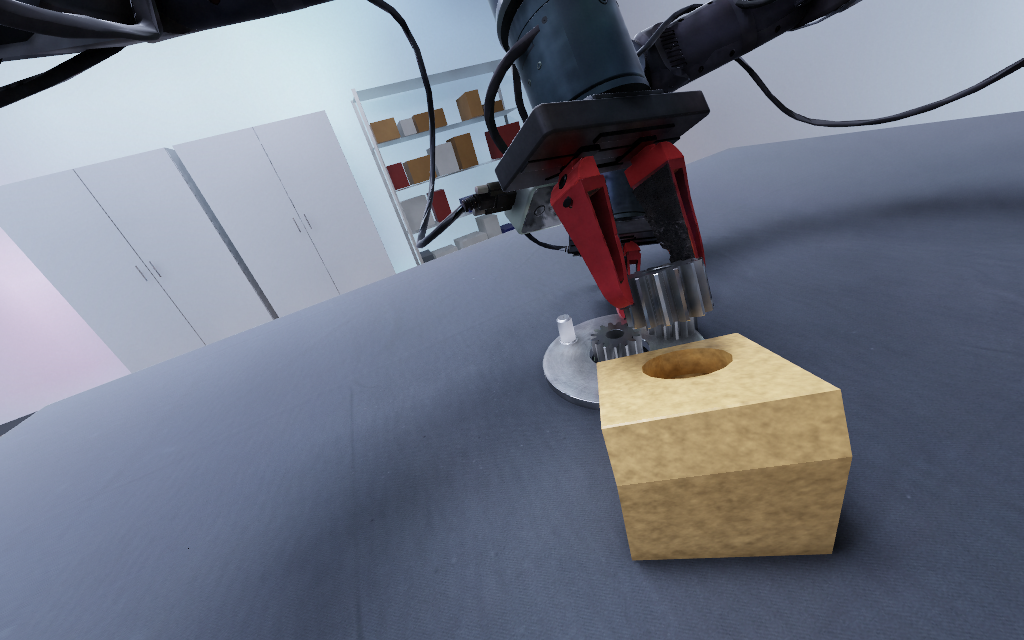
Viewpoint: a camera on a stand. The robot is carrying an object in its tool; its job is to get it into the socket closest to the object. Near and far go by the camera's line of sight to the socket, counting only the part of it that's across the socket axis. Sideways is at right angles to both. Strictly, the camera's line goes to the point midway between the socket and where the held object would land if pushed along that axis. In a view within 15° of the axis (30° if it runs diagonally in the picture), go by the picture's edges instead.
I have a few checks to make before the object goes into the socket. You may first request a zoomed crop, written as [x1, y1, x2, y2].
[570, 230, 780, 440]
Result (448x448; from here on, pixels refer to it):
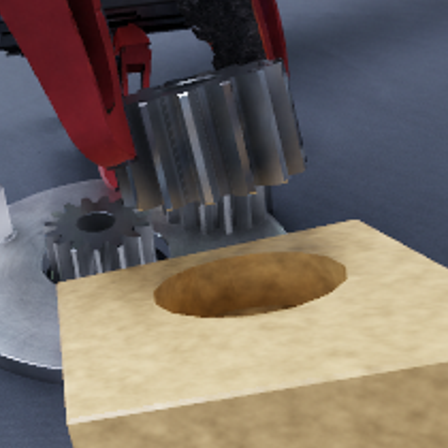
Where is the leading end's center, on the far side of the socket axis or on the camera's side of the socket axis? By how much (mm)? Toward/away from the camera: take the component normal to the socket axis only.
far side, 0.8 mm
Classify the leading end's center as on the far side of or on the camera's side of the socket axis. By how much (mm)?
far side, 0.8 mm
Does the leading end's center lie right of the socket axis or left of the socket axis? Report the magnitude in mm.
left, 2.5 mm
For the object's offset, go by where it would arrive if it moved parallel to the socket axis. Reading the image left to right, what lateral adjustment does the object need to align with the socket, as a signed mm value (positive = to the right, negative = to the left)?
+2.5 mm
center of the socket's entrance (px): [244, 282]
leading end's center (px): [210, 183]
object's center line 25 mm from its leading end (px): [186, 85]
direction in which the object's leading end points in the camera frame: [0.29, 0.95, 0.12]
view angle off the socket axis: 70 deg
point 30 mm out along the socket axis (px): [218, 166]
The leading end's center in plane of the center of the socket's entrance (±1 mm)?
no
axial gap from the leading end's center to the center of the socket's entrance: 26.0 mm
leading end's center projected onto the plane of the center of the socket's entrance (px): [234, 282]
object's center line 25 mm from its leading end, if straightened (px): [187, 84]
